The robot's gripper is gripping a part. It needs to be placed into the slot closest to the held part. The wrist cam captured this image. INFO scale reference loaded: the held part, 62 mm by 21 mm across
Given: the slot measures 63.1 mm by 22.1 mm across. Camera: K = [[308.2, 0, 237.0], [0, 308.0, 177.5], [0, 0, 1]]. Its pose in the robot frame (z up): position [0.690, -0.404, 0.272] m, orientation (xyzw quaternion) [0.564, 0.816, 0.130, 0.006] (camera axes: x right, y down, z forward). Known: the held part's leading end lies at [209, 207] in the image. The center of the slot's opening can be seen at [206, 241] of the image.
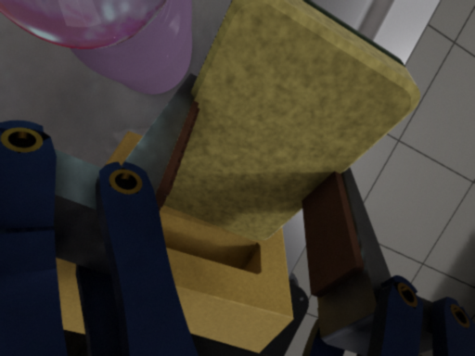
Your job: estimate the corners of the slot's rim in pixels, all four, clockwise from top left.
[153, 209], [260, 243], [261, 275], [141, 240]

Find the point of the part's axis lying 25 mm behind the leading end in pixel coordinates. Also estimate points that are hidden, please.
[232, 177]

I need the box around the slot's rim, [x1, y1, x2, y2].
[141, 209, 261, 275]

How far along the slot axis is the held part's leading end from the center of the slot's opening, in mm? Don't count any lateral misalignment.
21 mm

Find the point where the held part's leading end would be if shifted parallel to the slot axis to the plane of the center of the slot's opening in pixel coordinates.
[196, 234]

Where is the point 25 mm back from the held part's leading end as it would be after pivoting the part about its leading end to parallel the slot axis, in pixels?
[228, 168]

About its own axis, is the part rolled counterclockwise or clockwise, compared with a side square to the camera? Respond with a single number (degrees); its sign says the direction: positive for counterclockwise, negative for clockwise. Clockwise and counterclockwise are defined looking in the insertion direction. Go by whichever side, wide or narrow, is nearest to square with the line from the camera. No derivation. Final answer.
+18

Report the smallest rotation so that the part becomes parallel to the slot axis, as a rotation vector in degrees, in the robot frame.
[2, -10, 4]

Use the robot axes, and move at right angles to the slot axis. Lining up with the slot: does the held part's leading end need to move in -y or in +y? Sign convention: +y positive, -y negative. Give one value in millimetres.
+6

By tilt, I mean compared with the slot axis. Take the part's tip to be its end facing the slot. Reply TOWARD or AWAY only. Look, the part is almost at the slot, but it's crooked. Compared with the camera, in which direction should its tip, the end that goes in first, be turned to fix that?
TOWARD

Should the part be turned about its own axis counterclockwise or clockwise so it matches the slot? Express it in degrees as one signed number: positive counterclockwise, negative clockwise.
+1

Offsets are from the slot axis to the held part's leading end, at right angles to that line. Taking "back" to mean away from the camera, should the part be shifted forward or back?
forward

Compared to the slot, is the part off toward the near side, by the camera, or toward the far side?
Toward the far side, 1 mm.

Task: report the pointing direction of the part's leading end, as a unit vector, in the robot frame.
[0.81, -0.09, -0.58]

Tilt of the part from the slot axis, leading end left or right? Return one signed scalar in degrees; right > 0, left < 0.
-7

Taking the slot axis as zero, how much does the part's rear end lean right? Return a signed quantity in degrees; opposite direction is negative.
+7

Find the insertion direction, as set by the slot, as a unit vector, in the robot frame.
[0.91, 0.00, -0.42]

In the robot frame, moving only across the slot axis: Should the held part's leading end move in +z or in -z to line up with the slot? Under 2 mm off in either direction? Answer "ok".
+z

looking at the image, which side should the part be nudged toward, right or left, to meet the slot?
right

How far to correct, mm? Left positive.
-7 mm
